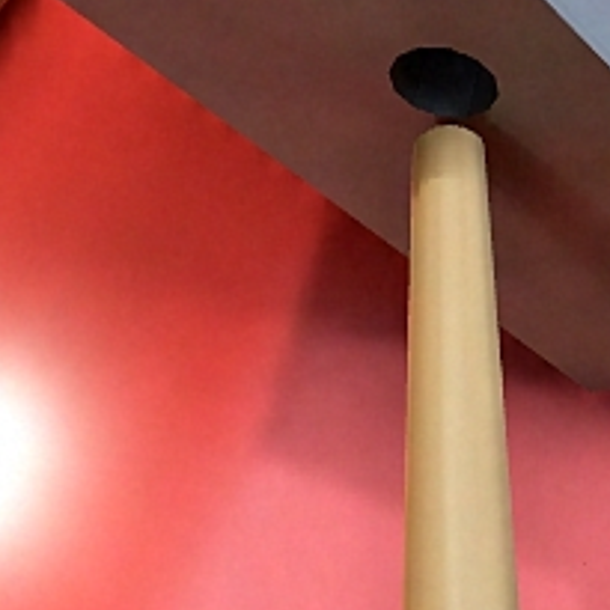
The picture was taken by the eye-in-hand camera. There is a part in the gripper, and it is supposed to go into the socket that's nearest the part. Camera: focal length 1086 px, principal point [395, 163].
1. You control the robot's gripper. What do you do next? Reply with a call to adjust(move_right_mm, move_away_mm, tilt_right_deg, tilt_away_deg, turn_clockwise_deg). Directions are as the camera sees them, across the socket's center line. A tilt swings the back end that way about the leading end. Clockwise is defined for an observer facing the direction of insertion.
adjust(-1.1, -2.8, -12, 3, 0)
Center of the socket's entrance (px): [443, 83]
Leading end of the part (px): [448, 141]
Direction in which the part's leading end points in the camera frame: [0.01, -0.82, 0.57]
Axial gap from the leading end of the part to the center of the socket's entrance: 2.0 mm
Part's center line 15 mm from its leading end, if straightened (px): [391, 373]
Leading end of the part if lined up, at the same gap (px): [436, 110]
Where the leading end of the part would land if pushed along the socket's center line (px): [454, 115]
